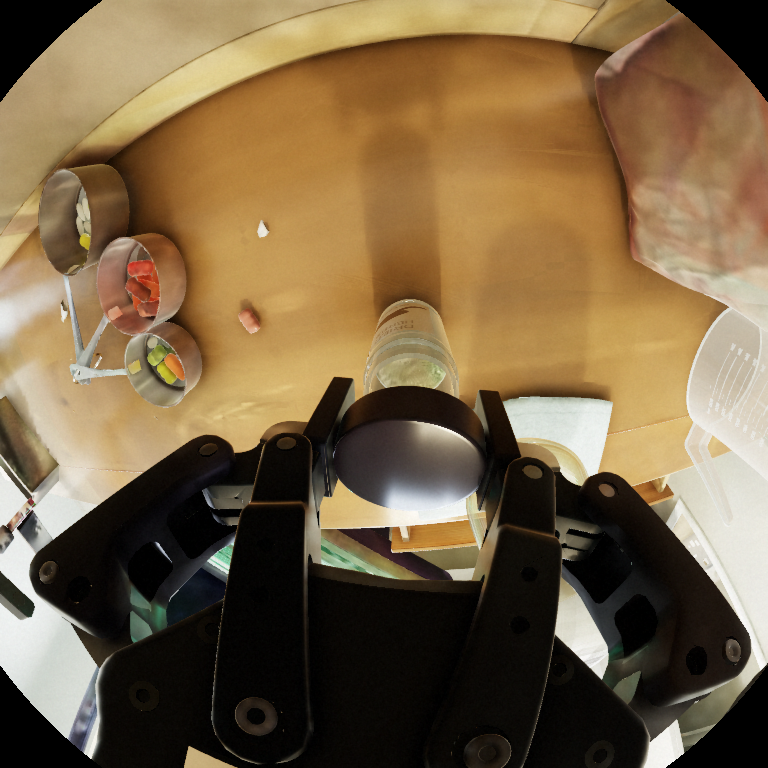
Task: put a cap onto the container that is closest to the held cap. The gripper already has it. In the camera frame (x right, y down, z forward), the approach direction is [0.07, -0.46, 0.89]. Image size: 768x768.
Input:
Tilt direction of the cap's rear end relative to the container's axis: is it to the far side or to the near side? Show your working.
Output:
Leading end at (411, 441)
10 mm back along its center line: (409, 468)
If it were straight, that would be at (411, 463)
The difference has a component of 5.1 px to the far side
At about 2.65 px/mm, that's 5.1 / 2.65 = 1.9 mm
Its rear end leans asin(1.9 / 10) = 11° that way, so its leading end points to the near side
So: far side
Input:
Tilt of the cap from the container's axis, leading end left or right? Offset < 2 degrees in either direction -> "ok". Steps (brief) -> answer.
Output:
Leading end at (411, 441)
10 mm back along its center line: (409, 468)
If it were straight, that would be at (411, 463)
The difference has a component of 2.4 px left
At about 3.58 px/mm, that's 2.4 / 3.58 = 0.7 mm
Its rear end leans asin(0.7 / 10) = 4° that way, so its leading end points right
So: right
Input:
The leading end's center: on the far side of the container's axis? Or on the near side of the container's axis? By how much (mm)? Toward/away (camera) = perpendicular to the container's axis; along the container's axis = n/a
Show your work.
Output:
Leading end at (411, 441), container at (411, 397)
Gap along the axis ≈ 34.2 mm
Pushed straight on, it lands at (411, 388)
Its miss has a component of 9.4 px to the near side
Scale that way ≈ 2.22 px/mm
Offset = 9.4 / 2.22 = 4.2 mm
So: 4.2 mm to the near side
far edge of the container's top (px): (411, 436)
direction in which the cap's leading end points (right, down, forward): [0.13, -0.62, 0.77]
